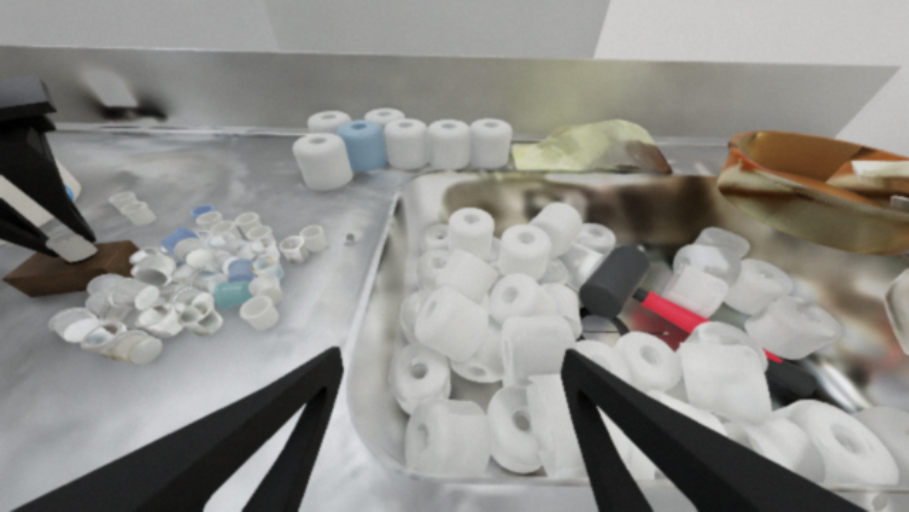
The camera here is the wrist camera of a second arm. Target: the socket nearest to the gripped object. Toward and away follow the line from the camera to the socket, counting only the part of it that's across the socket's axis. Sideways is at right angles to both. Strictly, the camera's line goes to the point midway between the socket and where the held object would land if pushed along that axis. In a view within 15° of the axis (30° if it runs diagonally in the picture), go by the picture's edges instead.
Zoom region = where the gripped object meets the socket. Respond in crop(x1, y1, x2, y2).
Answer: crop(40, 180, 190, 330)
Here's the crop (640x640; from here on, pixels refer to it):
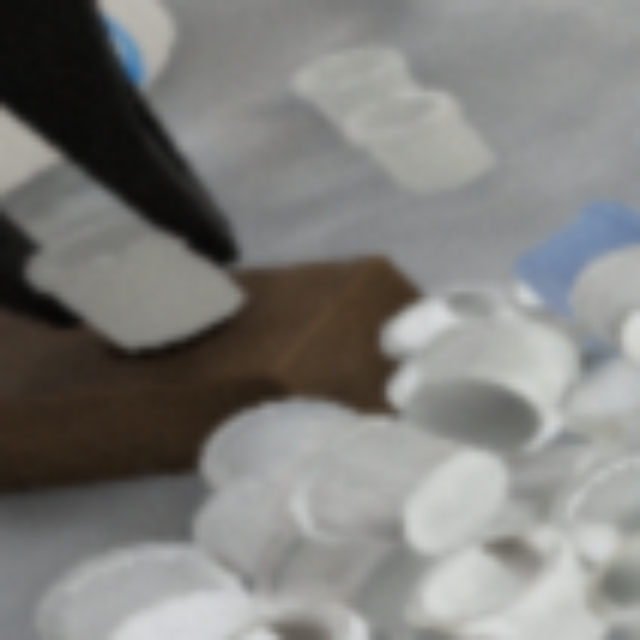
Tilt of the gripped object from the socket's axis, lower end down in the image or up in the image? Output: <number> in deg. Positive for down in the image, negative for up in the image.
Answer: 2
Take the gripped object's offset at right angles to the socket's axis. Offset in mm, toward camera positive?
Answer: 4.3 mm
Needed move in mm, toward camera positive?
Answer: -4.3 mm
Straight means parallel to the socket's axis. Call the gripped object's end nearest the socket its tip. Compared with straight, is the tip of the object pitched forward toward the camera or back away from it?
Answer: The tip is pitched forward toward the camera.
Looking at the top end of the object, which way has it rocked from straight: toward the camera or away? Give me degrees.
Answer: Away from the camera, 7°
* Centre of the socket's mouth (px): [176, 326]
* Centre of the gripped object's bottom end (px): [184, 320]
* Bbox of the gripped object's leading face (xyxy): [120, 292, 246, 350]
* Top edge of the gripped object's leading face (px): [245, 294]
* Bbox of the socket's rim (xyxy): [107, 293, 242, 361]
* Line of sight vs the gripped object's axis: 72 degrees
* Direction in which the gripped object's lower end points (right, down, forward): [0.08, 0.78, 0.63]
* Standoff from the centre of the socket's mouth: 2.4 mm
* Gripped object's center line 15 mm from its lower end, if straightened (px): [107, 258]
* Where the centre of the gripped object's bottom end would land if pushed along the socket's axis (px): [196, 329]
